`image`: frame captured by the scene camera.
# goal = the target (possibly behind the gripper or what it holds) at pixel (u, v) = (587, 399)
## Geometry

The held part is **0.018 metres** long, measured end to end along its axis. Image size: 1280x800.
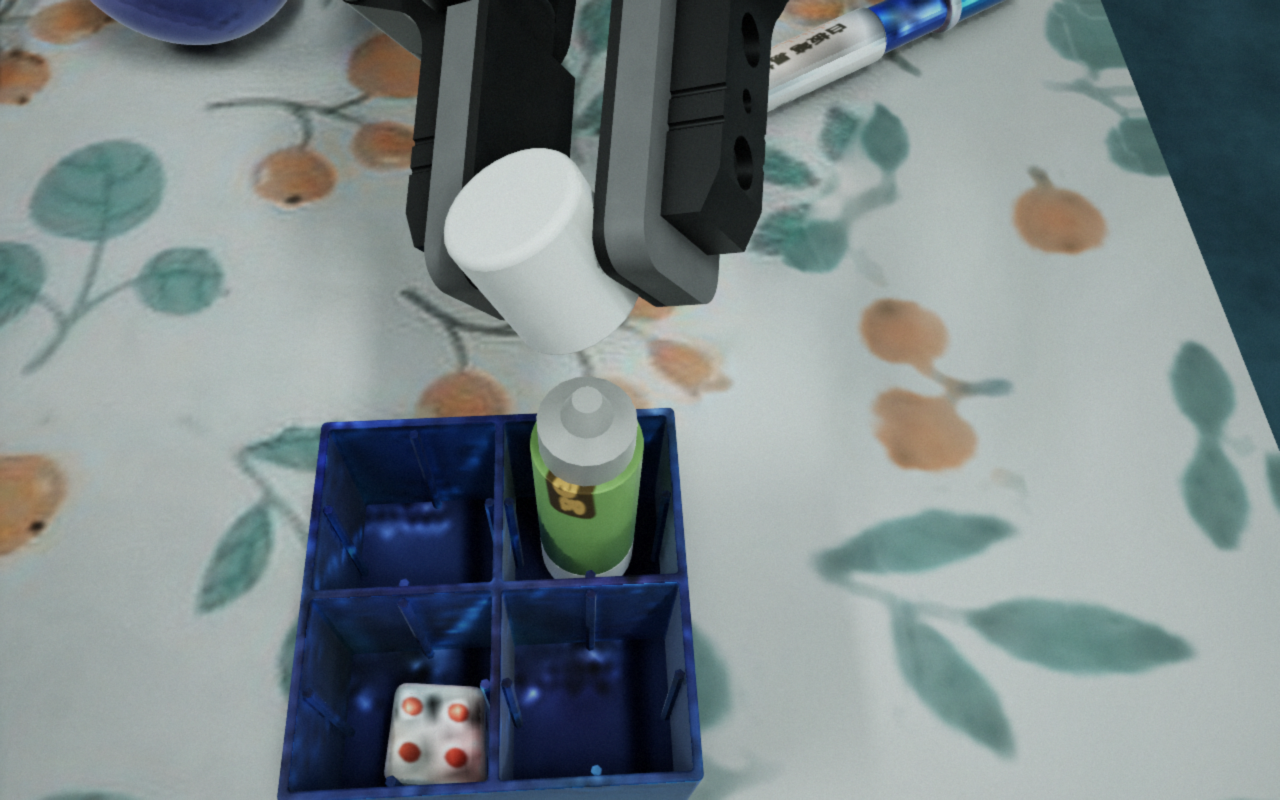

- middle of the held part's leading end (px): (578, 297)
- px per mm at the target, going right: 6.9
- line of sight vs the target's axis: 29°
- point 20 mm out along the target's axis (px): (587, 324)
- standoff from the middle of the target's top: 21 mm
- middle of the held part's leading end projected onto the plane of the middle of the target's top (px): (579, 380)
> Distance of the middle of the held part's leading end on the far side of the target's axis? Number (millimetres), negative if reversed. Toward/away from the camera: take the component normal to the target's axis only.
3
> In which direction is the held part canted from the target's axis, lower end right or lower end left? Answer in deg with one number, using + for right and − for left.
26
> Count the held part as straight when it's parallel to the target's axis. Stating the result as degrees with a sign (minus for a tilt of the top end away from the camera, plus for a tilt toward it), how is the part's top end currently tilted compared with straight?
-7°
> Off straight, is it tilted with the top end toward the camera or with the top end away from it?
Top away
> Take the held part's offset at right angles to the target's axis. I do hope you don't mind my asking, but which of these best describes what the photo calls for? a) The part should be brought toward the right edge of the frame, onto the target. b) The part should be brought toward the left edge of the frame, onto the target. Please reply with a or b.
a
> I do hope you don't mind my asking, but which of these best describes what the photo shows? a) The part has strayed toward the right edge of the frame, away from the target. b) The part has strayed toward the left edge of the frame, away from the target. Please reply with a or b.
b
